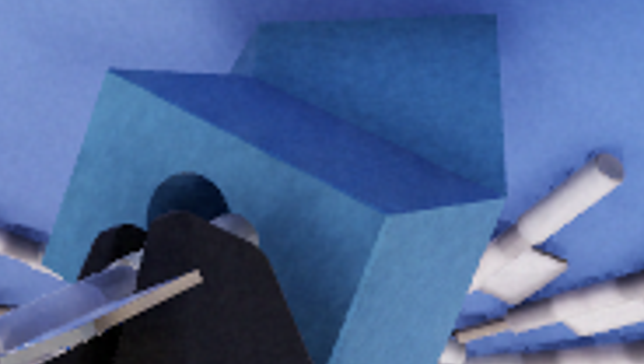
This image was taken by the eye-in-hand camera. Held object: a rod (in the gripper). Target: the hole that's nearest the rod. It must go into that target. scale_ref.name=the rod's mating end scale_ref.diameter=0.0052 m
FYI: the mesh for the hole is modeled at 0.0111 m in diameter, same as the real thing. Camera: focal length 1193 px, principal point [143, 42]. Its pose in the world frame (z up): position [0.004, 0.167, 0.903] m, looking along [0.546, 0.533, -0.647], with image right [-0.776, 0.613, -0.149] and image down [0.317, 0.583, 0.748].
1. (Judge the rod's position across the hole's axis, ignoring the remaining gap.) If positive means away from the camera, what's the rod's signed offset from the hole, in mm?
-7.8 mm
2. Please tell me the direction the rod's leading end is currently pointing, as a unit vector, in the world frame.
[0.03, 0.73, -0.68]
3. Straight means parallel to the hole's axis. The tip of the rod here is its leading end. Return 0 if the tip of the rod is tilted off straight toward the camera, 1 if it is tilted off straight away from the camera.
1
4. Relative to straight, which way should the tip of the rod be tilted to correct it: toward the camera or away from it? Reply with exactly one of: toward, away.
toward
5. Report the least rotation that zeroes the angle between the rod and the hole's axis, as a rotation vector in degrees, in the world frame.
[8, 1, 1]
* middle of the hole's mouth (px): [187, 224]
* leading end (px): [236, 238]
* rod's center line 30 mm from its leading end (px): [61, 319]
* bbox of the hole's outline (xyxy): [146, 172, 231, 277]
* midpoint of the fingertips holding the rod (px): [181, 233]
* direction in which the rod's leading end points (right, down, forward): [0.53, -0.07, 0.85]
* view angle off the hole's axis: 34°
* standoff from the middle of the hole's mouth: 0.33 cm
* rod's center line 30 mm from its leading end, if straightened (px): [39, 268]
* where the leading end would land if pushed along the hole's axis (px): [253, 235]
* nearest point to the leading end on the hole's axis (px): [170, 226]
